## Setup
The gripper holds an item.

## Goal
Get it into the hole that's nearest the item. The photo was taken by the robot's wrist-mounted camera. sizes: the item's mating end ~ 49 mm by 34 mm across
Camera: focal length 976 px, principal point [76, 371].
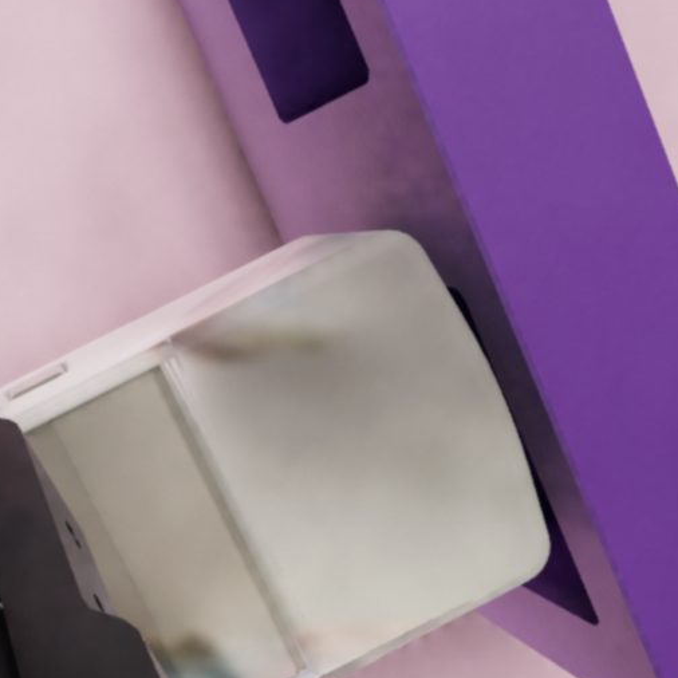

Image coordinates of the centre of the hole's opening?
[464, 441]

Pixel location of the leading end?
[444, 373]

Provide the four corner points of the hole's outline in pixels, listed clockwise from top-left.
[351, 286], [459, 287], [603, 630], [468, 556]

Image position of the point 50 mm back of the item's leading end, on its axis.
[125, 535]

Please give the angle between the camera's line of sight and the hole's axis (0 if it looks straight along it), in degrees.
69°

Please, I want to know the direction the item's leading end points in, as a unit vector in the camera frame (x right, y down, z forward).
[0.89, -0.45, 0.02]

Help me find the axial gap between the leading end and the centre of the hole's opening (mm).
2.2 mm

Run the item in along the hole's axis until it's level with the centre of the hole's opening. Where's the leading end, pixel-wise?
[458, 366]

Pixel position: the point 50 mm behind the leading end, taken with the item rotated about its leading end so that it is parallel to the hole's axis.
[124, 532]

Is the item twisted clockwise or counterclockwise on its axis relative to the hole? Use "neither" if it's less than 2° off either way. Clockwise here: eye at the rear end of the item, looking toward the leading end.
neither

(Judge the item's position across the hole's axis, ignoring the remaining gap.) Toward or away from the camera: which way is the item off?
Toward the camera

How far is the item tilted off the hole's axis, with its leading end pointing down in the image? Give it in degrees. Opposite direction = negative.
0

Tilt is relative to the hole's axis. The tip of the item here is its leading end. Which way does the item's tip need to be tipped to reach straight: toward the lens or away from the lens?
Away from the lens, by 2°.

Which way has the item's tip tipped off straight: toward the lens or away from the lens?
Toward the lens, by 2°.

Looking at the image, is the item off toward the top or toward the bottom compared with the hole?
It's off toward the top of the image.

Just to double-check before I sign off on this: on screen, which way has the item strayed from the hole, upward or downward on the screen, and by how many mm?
Upward, 9.9 mm
